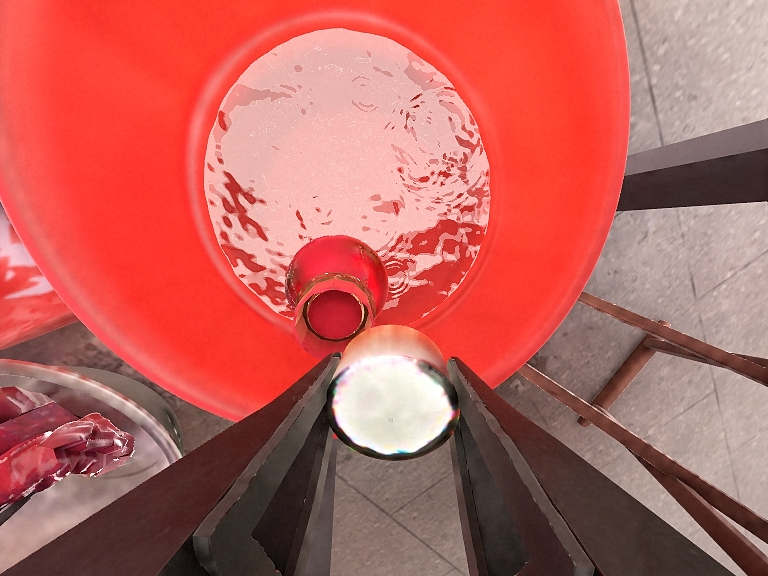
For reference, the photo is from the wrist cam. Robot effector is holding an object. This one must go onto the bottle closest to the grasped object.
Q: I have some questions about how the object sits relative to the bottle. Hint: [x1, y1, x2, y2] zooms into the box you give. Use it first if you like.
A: [230, 230, 480, 480]
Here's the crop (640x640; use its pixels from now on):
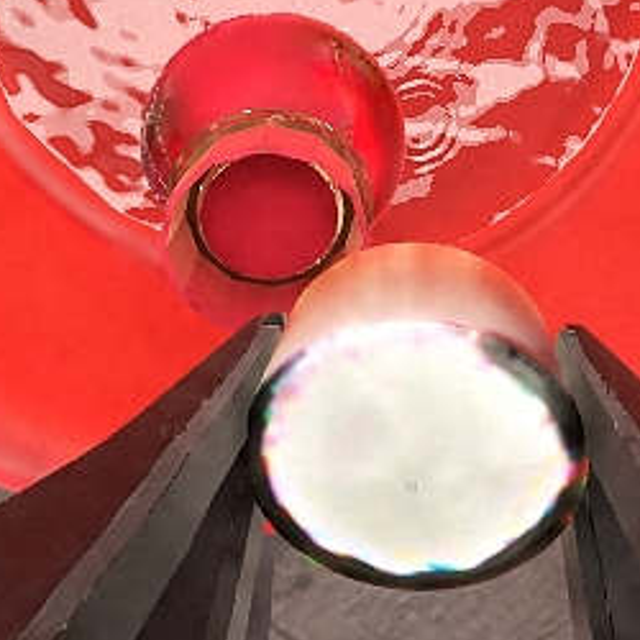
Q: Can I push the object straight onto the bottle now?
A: Not yet. Swing the object's back end 12 deg right and 2 deg closer to the camera, pivoting on its leading end. Shift the object 24.3 mm left and 15.2 mm closer to the camera. Then push it straight on.
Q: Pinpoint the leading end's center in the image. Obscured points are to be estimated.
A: [415, 360]
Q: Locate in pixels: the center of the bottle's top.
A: [267, 245]
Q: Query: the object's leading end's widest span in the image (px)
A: 267 px
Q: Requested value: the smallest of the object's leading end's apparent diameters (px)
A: 223 px
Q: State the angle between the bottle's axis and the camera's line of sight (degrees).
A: 24 deg
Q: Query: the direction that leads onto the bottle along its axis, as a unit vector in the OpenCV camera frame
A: [-0.15, -0.25, 0.96]
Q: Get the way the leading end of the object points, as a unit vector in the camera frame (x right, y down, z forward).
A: [0.06, -0.30, 0.95]
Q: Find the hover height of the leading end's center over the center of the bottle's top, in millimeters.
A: 21.4 mm
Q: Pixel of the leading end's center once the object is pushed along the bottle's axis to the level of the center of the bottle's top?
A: [396, 297]
